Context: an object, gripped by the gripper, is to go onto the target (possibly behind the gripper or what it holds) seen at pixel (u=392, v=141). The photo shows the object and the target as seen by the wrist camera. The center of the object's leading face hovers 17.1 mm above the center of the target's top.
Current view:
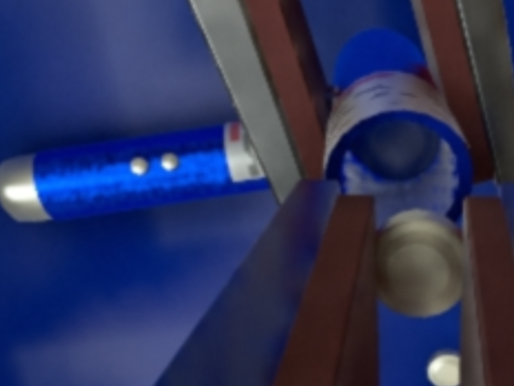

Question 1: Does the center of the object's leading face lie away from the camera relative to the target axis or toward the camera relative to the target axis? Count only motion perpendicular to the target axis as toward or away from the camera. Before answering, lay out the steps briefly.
Leading end at x=419, y=257, target at x=392, y=141
Gap along the axis ≈ 17.1 mm
Pushed straight on, it lands at x=411, y=198
Its miss has a component of 58.9 px away from the camera
Scale that way ≈ 9.47 px/mm
Offset = 58.9 / 9.47 = 6.2 mm
=> away
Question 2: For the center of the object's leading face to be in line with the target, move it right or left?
left
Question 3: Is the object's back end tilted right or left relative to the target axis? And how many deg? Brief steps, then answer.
Leading end at x=419, y=257
10 mm back along its center line: x=416, y=304
If it were straight, that would be at x=426, y=305
The difference has a component of 10.1 px left
At about 13.06 px/mm, that's 10.1 / 13.06 = 0.8 mm
Its back end leans asin(0.8 / 10) = 5° that way, so its leading end points right
=> 5° left
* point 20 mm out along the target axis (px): x=398, y=200
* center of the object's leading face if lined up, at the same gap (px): x=397, y=190
